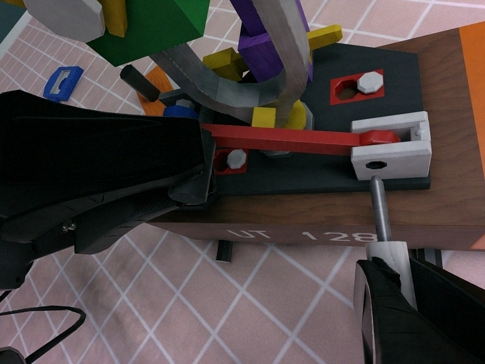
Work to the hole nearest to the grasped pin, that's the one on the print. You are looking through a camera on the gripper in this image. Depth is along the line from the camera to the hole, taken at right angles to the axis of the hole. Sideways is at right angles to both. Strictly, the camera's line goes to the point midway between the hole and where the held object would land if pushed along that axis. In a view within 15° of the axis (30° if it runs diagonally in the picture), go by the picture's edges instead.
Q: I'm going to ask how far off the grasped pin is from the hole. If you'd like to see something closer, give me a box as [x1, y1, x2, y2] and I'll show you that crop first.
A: [300, 140, 430, 270]
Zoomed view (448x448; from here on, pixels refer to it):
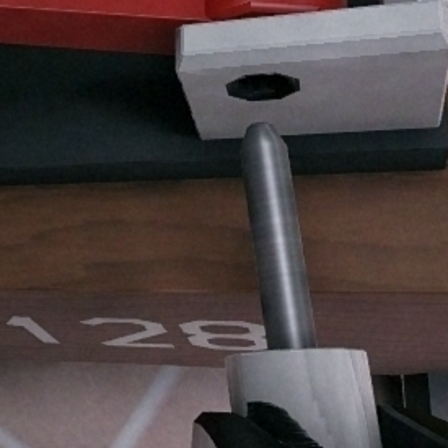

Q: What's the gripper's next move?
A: Tilt the grasped pin's tail end 6° to the left and 7° nearer to the camera, pivoting on its leading end. Shift the grasped pin 2.3 mm further from the camera. Then slide it straight in.
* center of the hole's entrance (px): [262, 87]
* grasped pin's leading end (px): [259, 124]
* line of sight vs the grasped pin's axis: 75°
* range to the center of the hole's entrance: 13.4 cm
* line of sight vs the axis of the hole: 66°
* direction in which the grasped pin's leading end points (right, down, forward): [-0.02, -0.96, 0.28]
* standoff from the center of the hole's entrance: 5.7 mm
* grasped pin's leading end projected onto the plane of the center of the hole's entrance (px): [257, 79]
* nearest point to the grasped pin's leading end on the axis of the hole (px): [264, 131]
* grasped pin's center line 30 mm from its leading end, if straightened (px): [268, 386]
